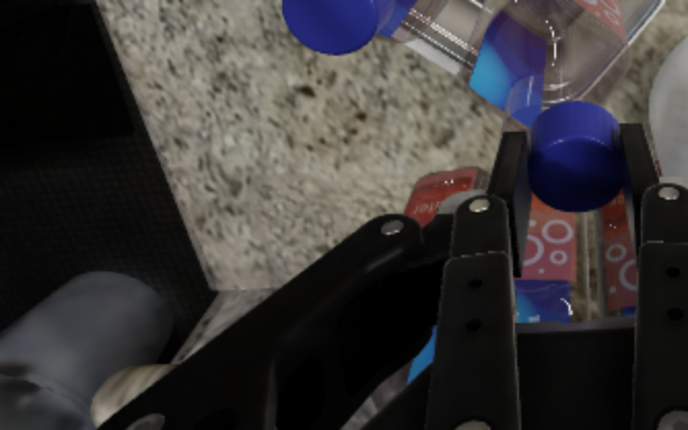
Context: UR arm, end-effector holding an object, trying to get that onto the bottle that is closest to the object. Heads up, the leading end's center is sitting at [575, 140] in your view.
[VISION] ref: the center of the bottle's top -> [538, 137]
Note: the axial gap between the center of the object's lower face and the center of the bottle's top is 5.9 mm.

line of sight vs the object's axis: 40°
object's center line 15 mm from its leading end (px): [576, 173]

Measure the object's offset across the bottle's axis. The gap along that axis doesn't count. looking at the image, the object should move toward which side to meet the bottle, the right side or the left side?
the left side

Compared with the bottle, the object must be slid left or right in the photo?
Left

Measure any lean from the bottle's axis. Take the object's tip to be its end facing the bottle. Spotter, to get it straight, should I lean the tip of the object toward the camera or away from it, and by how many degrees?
Away from the camera, 4°

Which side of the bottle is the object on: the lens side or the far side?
the lens side

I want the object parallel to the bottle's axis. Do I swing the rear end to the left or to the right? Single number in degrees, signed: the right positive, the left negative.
-1
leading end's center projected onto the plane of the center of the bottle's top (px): [575, 129]
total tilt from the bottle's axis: 4°
